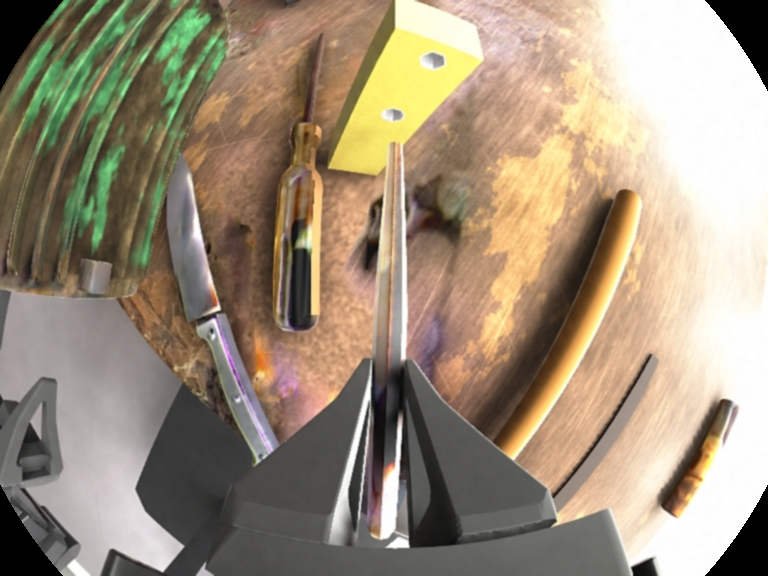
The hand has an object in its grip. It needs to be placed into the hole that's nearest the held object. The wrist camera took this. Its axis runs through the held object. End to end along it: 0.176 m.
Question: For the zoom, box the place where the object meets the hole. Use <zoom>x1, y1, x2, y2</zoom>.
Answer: <zoom>330, 60, 470, 200</zoom>
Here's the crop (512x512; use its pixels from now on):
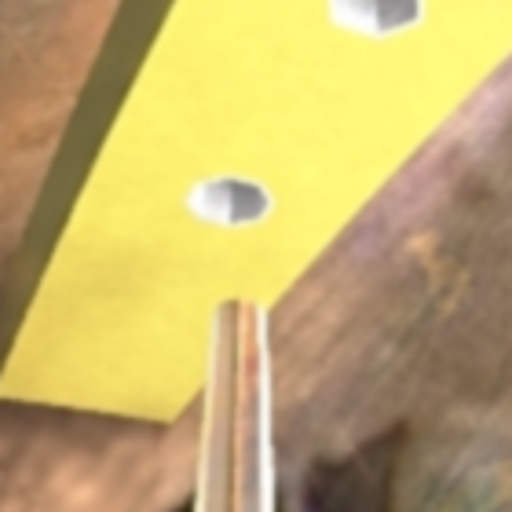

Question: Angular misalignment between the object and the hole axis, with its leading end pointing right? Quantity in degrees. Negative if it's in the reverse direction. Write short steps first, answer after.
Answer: Leading end at [239, 311]
20 mm back along its center line: [235, 465]
If it were straight, that would be at [236, 465]
The difference has a component of 1.0 px left
At about 9.12 px/mm, that's 1.0 / 9.12 = 0.1 mm
Its rear end leans asin(0.1 / 20) = 0° that way
Answer: 0

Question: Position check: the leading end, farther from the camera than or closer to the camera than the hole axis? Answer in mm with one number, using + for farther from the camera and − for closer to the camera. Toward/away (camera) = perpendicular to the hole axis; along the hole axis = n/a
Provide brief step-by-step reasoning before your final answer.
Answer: Leading end at [239, 311], hole at [229, 201]
Gap along the axis ≈ 18.2 mm
Pushed straight in, it lands at [242, 190]
Its miss has a component of 11.6 px closer to the camera
Scale that way ≈ 4.61 px/mm
Offset = 11.6 / 4.61 = 2.5 mm
Answer: -2.5

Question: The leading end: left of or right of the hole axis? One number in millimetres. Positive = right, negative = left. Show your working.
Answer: Leading end at [239, 311], hole at [229, 201]
Gap along the axis ≈ 18.2 mm
Pushed straight in, it lands at [242, 190]
Its miss has a component of 12.2 px right
Scale that way ≈ 8.13 px/mm
Offset = 12.2 / 8.13 = 1.5 mm
Answer: 1.5

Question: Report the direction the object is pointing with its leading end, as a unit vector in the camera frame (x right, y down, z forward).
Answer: [0.04, -1.00, 0.05]

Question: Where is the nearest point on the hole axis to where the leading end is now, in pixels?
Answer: [226, 321]

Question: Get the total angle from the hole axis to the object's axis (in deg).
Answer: 0 deg
